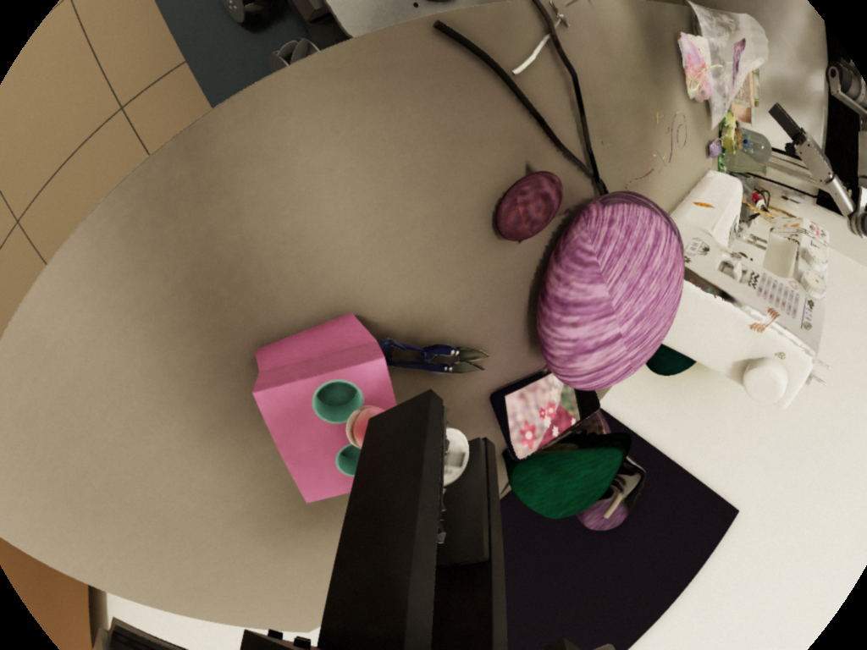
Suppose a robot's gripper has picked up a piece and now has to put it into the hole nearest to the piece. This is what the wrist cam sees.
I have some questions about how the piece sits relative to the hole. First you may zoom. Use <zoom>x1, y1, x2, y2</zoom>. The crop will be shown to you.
<zoom>290, 350, 510, 570</zoom>
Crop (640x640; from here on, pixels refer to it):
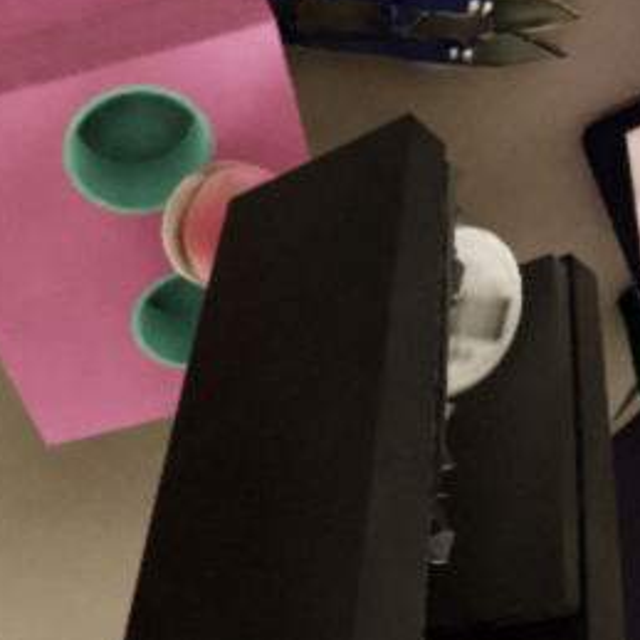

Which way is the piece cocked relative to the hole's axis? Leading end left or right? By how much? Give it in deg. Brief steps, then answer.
Leading end at [221, 223]
50 mm back along its center line: [417, 301]
If it were straight, that would be at [286, 446]
The difference has a component of 159.9 px right
At about 8.39 px/mm, that's 159.9 / 8.39 = 19.1 mm
Its back end leans asin(19.1 / 50) = 22° that way, so its leading end points left
Final answer: Left, 22°

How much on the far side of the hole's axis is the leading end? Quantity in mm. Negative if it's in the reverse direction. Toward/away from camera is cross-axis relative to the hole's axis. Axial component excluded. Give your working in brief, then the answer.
Leading end at [221, 223], hole at [138, 151]
Gap along the axis ≈ 15.2 mm
Pushed straight in, it lands at [208, 175]
Its miss has a component of 36.2 px away from the camera
Scale that way ≈ 5.06 px/mm
Offset = 36.2 / 5.06 = 7.2 mm
Final answer: 7.2

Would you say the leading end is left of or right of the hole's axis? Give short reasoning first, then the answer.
Leading end at [221, 223], hole at [138, 151]
Gap along the axis ≈ 15.2 mm
Pushed straight in, it lands at [208, 175]
Its miss has a component of 63.9 px right
Scale that way ≈ 5.82 px/mm
Offset = 63.9 / 5.82 = 11.0 mm
Final answer: Right

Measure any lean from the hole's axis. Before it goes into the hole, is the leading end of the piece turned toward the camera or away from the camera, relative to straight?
away

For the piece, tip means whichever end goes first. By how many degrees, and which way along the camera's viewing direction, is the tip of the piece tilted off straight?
16° away from the camera
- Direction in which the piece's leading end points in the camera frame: [-0.62, 0.06, 0.78]
